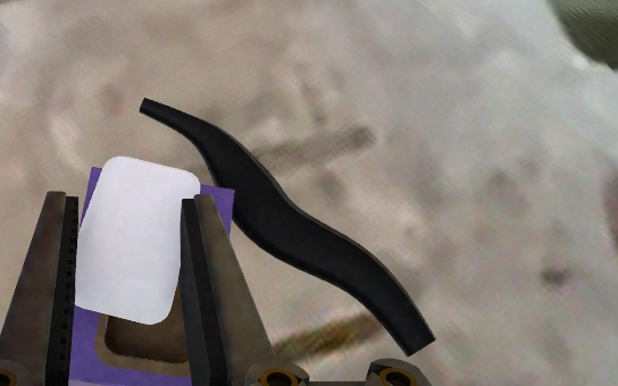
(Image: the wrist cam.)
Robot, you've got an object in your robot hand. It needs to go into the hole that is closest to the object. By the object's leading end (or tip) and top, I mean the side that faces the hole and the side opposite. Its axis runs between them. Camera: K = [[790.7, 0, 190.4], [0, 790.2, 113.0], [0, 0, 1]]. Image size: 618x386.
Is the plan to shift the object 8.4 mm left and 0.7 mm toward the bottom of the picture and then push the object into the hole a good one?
Not yet. That move goes the wrong way. Swing the object's top 15° toward the bottom of the picture, pivoting on its leading end. Roll it 6° counterclockwise, as seen from its top. Move the object 8.4 mm right and 0.7 mm toward the bottom of the picture. Then slide it straight in.
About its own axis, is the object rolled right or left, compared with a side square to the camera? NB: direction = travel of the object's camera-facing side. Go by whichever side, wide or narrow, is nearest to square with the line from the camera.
left
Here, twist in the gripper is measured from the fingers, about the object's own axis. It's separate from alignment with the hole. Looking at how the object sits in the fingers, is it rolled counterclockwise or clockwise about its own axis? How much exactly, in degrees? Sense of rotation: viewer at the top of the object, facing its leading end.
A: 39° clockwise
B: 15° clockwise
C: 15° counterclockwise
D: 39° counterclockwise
B
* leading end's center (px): (134, 252)
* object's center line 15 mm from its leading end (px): (137, 220)
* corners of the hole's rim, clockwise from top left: (124, 218), (210, 231), (193, 366), (100, 352)
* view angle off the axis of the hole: 15°
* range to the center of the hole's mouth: 24.2 cm
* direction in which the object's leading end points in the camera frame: [-0.11, 0.66, 0.74]
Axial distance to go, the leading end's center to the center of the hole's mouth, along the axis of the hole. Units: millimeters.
Hard to tell when looking along the axis: probably 13 to 38 mm. A look from the side would help.
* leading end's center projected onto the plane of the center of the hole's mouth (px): (129, 286)
